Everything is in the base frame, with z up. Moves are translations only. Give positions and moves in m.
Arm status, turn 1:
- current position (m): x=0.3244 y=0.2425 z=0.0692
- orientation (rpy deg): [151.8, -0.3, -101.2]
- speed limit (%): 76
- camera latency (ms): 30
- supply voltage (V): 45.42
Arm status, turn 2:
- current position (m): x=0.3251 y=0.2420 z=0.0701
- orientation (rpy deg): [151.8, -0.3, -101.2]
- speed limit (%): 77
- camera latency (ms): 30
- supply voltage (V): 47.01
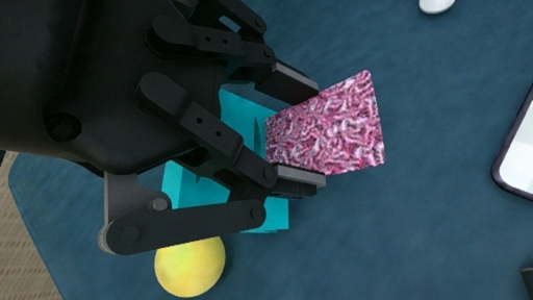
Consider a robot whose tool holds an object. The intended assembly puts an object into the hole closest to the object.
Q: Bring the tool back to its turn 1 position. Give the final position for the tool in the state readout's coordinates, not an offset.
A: x=0.3244 y=0.2425 z=0.0692
